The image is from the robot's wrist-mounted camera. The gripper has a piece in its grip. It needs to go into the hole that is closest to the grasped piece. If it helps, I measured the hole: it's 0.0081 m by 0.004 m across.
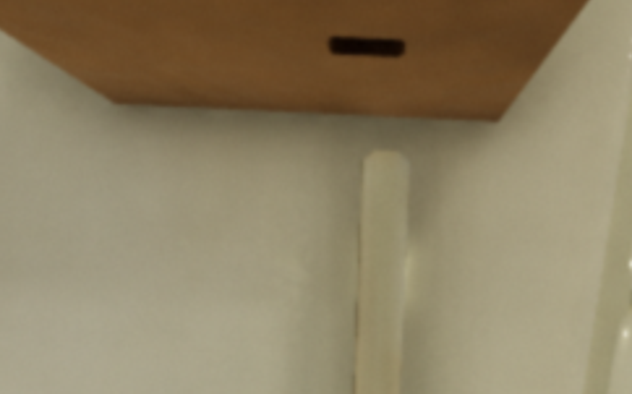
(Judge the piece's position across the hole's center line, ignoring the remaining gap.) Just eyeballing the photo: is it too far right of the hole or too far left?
It's too far right.

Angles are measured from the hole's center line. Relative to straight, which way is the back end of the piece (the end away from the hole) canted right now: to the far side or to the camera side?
Far side

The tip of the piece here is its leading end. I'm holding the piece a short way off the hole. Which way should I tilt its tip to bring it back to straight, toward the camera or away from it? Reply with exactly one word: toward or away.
away

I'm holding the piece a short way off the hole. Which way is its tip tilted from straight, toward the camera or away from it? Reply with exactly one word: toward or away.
toward
